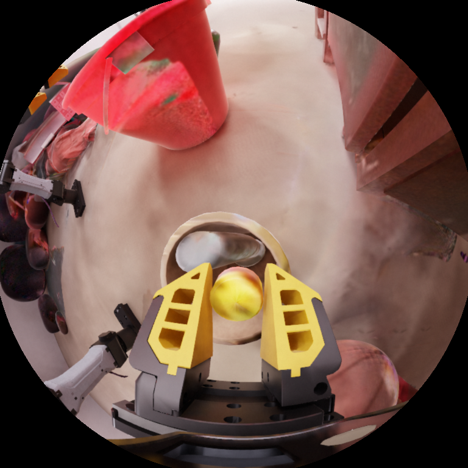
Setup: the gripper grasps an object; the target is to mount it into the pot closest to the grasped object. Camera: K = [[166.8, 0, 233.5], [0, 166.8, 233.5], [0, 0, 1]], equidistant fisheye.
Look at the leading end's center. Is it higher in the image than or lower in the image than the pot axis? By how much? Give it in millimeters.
Higher, 10.1 mm
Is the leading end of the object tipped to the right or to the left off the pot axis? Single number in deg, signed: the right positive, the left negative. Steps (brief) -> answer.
Leading end at (238,288)
10 mm back along its center line: (237,296)
If it were straight, that would be at (234,293)
The difference has a component of 2.7 px to the right
At about 1.63 px/mm, that's 2.7 / 1.63 = 1.7 mm
Its back end leans asin(1.7 / 10) = 10° that way, so its leading end points to the left
Answer: -10
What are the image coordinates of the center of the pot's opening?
(216,286)
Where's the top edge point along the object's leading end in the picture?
(238,266)
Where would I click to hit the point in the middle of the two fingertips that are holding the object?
(238,265)
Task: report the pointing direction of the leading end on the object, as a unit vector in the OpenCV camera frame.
[0.11, -0.15, 0.98]
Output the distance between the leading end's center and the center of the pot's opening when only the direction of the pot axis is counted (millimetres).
28.6 mm
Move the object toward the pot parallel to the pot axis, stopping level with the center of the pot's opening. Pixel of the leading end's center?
(247,277)
